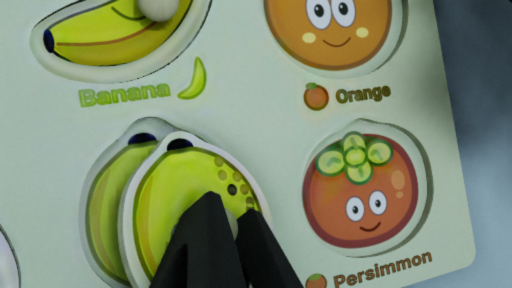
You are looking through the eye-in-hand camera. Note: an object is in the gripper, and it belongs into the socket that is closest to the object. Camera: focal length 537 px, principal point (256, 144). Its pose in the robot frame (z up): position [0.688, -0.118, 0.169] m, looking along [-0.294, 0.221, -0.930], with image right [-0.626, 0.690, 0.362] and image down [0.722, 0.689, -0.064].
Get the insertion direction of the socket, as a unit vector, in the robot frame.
[0.00, 0.00, -1.00]
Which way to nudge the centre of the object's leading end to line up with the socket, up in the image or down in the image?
Up
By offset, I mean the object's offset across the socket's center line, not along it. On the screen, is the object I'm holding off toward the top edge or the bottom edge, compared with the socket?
bottom
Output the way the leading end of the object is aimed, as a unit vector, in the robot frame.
[0.34, -0.04, -0.94]
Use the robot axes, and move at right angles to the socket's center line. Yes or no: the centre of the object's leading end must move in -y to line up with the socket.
Yes
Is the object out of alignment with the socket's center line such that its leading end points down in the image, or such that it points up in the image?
Down
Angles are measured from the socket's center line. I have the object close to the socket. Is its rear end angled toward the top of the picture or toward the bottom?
Top
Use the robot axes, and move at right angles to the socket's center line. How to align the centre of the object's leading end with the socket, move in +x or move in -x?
+x
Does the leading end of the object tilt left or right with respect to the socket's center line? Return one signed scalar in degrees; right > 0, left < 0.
-14.8
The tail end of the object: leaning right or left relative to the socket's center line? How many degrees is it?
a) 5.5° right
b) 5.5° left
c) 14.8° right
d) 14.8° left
c
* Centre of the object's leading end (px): (198, 232)
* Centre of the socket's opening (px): (164, 214)
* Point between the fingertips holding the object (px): (221, 211)
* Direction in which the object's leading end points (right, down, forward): [-0.58, 0.28, 0.77]
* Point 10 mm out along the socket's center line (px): (171, 216)
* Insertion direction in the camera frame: [-0.36, 0.06, 0.93]
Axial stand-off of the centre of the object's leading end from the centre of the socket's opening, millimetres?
Unclear from nearly end-on: probably 0 to 16 mm. A side view would help.
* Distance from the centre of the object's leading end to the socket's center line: 8.9 mm
